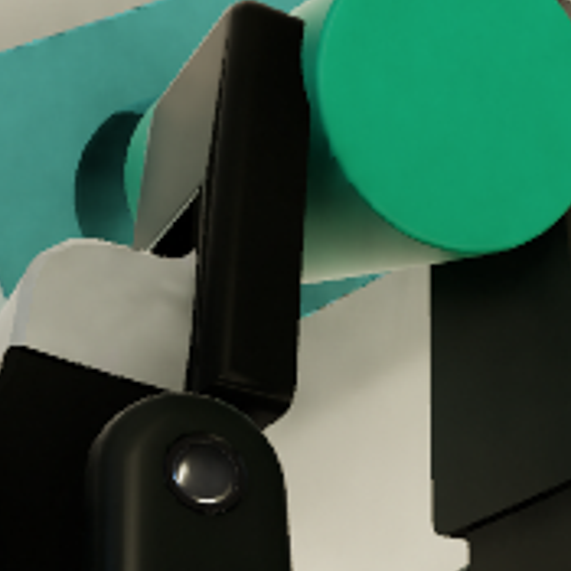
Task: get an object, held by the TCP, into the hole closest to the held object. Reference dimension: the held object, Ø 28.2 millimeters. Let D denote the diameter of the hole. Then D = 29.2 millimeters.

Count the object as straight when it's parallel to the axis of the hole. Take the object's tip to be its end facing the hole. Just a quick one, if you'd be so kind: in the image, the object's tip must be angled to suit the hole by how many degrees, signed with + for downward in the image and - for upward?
-4°

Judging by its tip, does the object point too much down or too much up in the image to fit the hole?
down

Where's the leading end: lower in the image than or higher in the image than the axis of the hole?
Higher

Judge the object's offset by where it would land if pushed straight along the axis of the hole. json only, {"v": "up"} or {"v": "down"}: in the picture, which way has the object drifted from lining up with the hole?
{"v": "up"}

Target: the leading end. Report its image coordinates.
[230, 183]

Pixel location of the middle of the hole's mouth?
[177, 199]

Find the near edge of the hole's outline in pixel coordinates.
[75, 212]

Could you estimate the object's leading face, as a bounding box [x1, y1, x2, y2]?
[123, 78, 330, 291]

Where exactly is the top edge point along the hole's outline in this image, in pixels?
[160, 95]

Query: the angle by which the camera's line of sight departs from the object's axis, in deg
22

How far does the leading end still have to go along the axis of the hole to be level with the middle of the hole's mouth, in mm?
13 mm

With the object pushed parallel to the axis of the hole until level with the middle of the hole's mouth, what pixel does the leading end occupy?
[196, 188]

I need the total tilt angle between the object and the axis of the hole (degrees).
4
